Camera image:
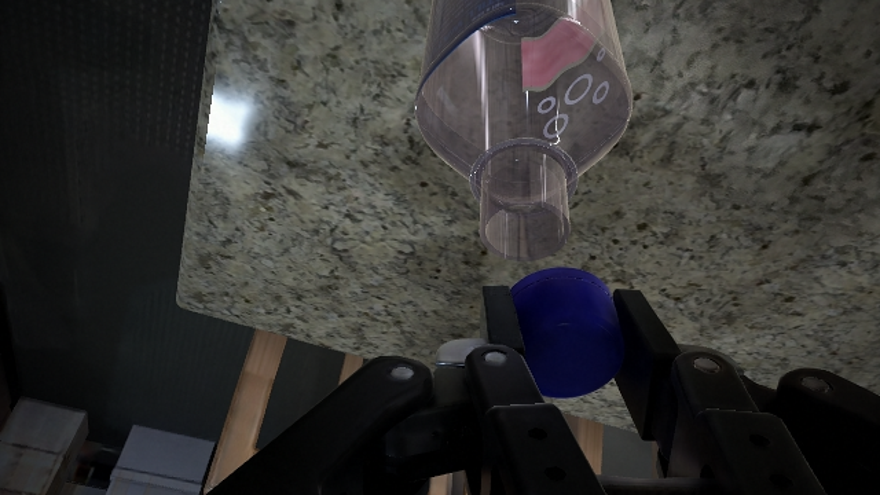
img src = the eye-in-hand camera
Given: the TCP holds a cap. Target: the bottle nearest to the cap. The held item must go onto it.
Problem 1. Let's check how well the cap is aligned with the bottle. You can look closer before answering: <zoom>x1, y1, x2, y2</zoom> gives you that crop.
<zoom>370, 120, 700, 450</zoom>
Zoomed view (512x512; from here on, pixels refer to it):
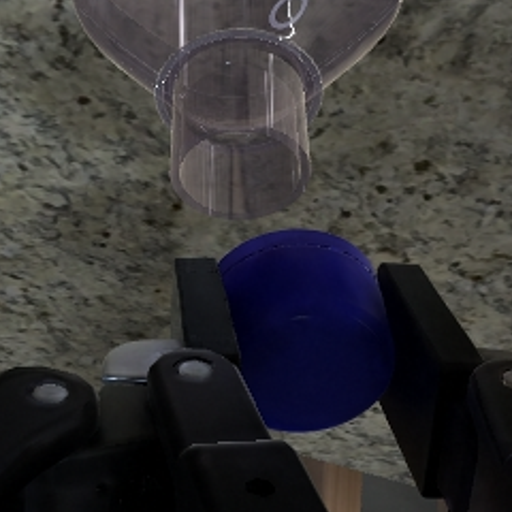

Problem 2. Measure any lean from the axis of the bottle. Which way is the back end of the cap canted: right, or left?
It's canted right.

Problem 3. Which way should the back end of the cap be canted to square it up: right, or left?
It should be canted left.

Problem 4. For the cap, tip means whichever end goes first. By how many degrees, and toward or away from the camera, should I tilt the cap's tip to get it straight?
12 degrees, toward the camera.

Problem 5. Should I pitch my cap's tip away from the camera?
No.

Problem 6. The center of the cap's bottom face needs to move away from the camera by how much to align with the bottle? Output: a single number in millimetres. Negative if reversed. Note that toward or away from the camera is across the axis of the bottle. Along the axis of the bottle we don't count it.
-10

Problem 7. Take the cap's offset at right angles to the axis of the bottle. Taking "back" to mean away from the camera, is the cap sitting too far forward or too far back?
too far back

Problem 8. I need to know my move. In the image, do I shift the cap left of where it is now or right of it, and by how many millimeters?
Left of it, 8 mm

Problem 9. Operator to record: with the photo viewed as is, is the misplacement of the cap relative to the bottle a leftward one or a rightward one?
Rightward
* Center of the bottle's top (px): [239, 174]
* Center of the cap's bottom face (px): [289, 296]
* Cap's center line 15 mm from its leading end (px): [301, 358]
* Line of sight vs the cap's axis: 42°
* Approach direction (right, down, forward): [0.07, -0.75, 0.66]
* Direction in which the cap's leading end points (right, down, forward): [0.02, -0.59, 0.81]
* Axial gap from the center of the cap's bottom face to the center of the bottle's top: 20 mm
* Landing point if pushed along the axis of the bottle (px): [284, 210]
